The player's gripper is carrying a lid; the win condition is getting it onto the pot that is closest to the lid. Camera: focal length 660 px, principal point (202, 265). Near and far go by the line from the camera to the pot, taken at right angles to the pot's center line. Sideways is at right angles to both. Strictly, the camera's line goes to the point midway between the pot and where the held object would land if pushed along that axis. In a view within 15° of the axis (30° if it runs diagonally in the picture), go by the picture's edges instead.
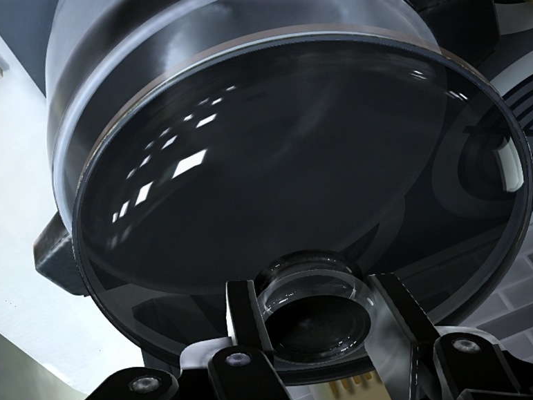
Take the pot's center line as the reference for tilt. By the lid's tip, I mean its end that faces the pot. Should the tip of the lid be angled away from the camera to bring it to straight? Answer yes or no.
no

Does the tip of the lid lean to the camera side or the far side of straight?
It leans to the far side, by 9.0°.

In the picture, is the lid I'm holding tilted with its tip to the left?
No

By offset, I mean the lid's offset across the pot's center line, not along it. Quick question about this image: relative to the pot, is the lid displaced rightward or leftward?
It's displaced rightward.

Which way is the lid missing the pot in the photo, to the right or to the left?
It's missing it to the right.
